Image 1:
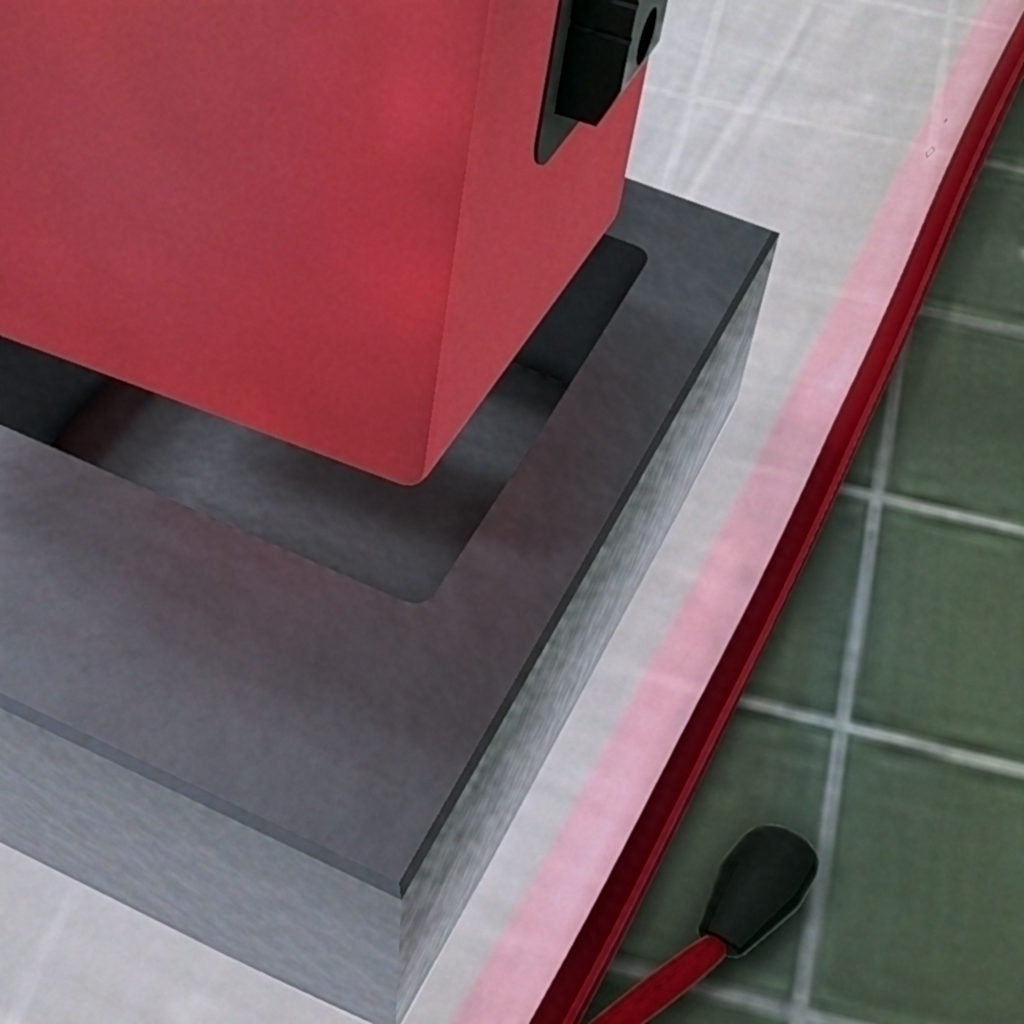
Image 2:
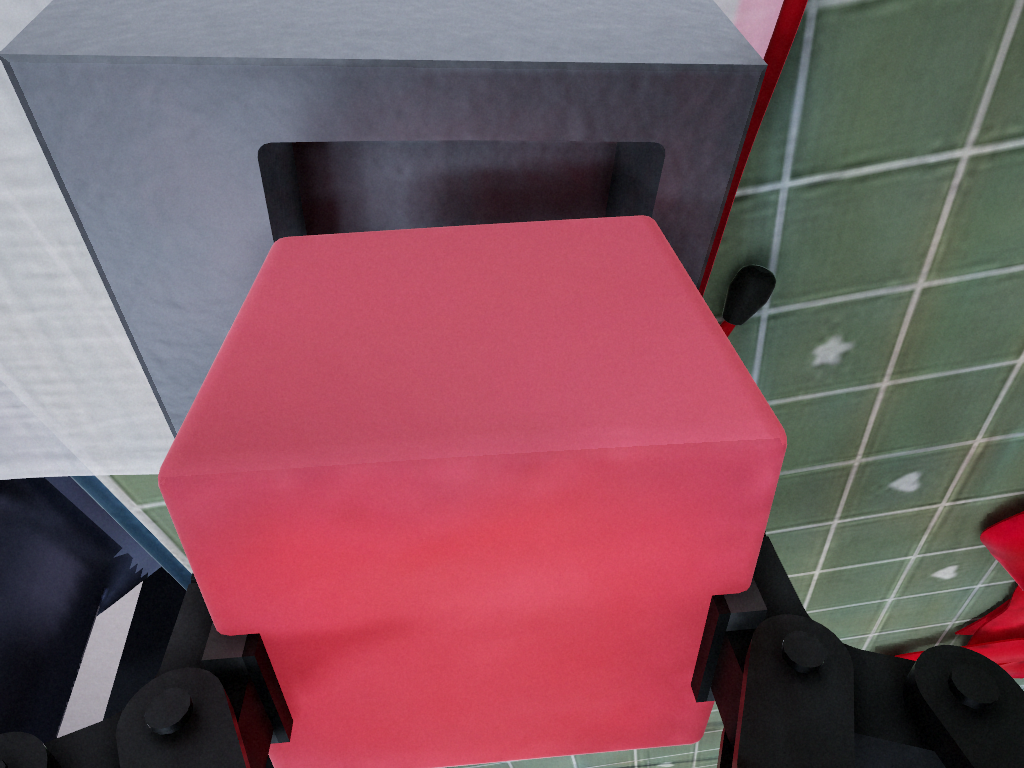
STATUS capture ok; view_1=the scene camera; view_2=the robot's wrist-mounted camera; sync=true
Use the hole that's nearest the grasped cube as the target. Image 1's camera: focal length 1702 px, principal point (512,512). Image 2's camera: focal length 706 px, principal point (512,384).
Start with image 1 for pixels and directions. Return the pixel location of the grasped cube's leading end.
(282,259)
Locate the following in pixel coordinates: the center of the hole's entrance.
(305,315)
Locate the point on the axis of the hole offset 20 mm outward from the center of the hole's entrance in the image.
(302,210)
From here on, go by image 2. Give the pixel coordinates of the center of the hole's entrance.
(464,299)
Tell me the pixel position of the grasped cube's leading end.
(471,373)
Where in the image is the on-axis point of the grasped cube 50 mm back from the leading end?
(484,554)
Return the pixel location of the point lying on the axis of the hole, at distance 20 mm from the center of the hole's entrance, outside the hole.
(469,361)
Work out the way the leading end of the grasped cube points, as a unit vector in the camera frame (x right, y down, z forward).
[-0.09, -0.59, 0.80]
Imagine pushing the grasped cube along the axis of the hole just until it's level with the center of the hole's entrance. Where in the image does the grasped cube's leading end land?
(467,321)
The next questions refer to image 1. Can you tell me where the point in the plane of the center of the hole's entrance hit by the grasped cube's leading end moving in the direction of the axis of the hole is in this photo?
(286,346)
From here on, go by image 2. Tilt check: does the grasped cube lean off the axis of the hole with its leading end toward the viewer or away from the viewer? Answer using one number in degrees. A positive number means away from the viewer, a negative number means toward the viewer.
10.0
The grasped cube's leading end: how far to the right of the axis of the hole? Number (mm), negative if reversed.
0.2
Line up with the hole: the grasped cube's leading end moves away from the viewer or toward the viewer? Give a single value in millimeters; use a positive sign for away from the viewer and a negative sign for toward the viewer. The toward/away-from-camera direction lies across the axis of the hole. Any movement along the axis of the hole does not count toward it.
-6.7
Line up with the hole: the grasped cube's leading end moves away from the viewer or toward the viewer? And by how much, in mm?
toward, 6.7 mm
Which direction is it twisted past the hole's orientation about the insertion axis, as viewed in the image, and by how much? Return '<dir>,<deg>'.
counterclockwise,2.6
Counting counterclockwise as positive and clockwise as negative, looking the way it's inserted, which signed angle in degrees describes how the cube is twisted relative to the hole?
2.6°
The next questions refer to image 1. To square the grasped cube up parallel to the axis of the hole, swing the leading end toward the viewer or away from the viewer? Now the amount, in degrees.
away, 8.9°
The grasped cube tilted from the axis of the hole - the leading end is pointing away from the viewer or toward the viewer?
toward
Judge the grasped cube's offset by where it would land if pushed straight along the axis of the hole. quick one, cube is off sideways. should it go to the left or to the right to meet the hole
to the right
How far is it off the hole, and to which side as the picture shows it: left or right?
2.9 mm to the left
